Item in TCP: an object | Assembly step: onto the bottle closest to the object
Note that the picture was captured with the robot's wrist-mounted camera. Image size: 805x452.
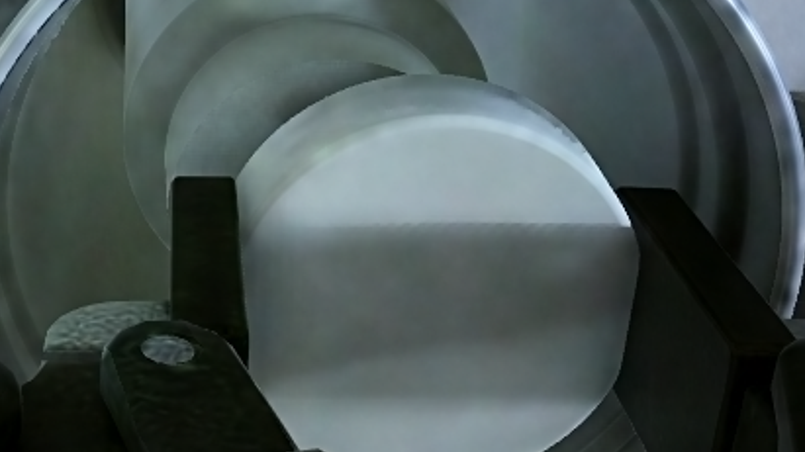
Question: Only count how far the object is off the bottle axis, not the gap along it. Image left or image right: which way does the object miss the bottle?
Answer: Image right

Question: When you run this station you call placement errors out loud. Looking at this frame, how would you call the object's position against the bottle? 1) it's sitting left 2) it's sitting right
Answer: 2
